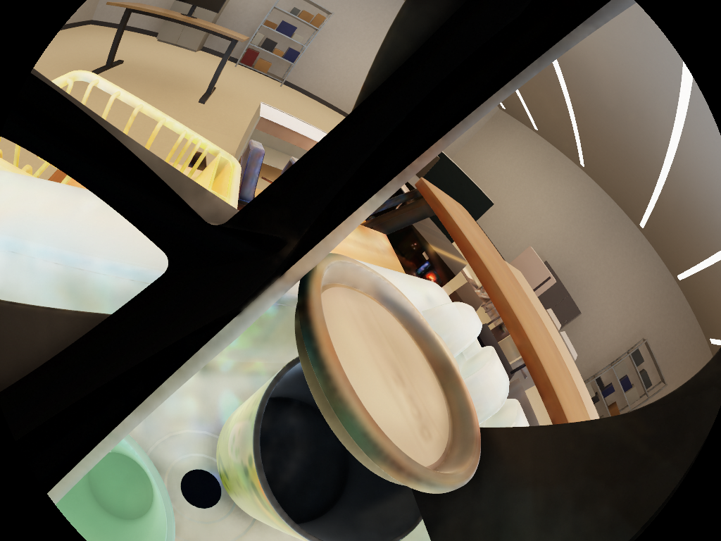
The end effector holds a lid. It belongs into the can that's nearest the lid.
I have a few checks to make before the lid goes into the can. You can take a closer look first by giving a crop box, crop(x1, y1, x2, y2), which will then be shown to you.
crop(100, 131, 510, 541)
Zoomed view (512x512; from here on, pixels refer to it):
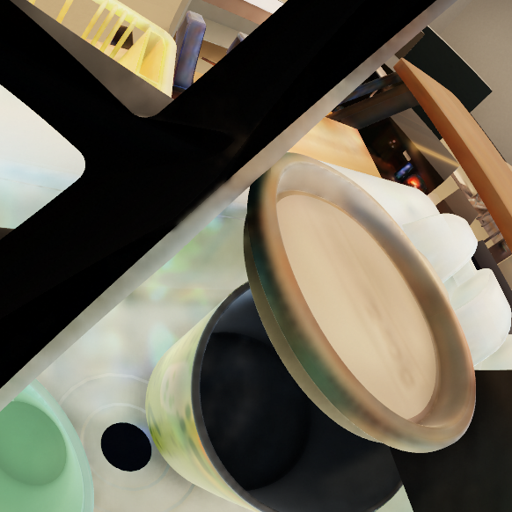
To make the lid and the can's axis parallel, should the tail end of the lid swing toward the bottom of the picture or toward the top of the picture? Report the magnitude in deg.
down, 4 degrees
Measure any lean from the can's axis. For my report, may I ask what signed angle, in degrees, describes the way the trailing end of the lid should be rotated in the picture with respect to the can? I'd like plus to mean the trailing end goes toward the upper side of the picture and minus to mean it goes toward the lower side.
-4°
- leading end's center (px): (360, 300)
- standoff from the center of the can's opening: 15.0 mm
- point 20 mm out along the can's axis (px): (401, 371)
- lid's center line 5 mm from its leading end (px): (379, 288)
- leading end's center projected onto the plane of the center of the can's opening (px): (317, 324)
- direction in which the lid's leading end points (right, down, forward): [-0.72, 0.63, 0.31]
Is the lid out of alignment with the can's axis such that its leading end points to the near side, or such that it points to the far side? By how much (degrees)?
near side, 14 degrees
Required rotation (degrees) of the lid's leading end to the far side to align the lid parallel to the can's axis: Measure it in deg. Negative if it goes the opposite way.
14
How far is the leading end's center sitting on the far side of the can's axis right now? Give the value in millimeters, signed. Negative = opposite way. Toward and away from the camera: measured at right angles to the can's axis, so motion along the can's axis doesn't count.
3.7
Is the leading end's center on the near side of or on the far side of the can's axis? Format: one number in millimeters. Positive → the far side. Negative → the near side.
3.7
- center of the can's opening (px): (333, 391)
